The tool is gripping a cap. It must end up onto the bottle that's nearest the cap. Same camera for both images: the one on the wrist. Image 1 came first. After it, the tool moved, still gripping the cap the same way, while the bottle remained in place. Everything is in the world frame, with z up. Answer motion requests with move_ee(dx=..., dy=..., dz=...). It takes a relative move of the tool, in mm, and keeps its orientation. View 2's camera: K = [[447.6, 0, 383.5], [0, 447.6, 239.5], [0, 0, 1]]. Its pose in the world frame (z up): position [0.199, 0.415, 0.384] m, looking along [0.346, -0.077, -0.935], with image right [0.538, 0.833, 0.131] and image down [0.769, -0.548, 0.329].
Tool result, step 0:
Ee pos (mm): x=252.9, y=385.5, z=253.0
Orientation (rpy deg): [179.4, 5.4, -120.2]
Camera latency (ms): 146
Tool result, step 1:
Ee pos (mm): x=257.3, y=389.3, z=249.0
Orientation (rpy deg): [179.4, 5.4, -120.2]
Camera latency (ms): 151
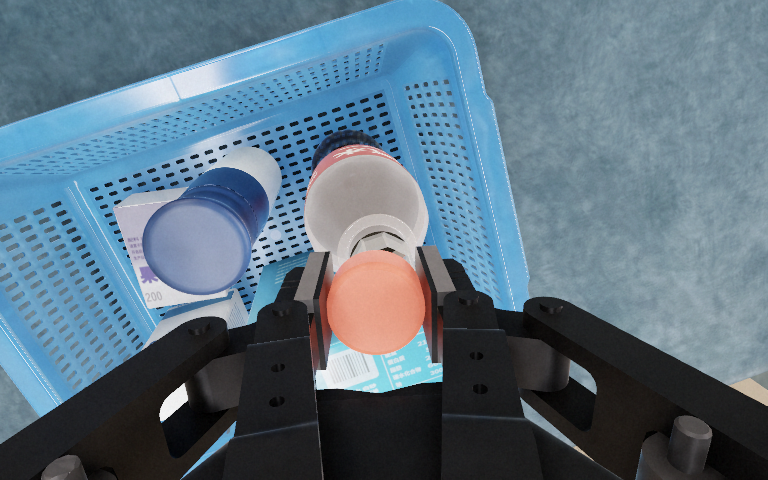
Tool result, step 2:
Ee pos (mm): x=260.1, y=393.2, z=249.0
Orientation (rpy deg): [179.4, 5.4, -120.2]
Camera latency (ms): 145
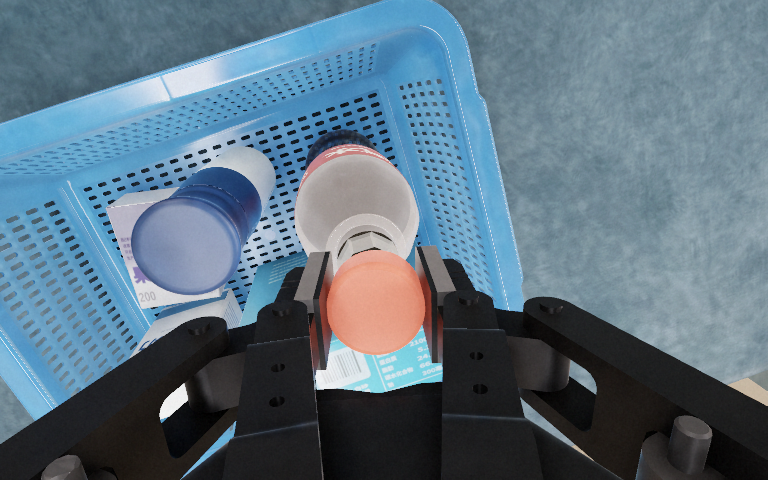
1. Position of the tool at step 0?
x=252.9, y=385.5, z=253.0

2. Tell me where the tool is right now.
x=260.1, y=393.2, z=249.0
